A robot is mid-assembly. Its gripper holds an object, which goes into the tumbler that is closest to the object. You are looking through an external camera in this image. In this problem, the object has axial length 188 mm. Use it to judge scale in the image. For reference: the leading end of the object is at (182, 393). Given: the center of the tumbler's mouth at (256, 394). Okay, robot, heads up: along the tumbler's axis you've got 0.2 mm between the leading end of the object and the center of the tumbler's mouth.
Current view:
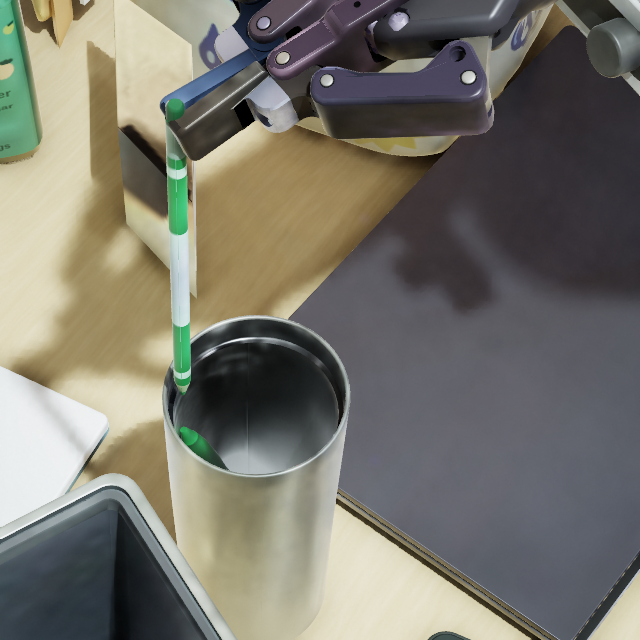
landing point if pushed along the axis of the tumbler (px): (182, 394)
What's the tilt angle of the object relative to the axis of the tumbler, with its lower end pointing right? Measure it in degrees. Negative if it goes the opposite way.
-1
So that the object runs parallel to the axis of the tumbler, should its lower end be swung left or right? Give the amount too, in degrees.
1° right
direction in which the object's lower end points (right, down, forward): [-0.05, 0.56, 0.83]
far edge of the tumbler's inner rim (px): (253, 318)
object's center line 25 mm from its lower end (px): (182, 361)
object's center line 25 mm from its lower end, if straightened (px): (181, 362)
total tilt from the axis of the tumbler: 1°
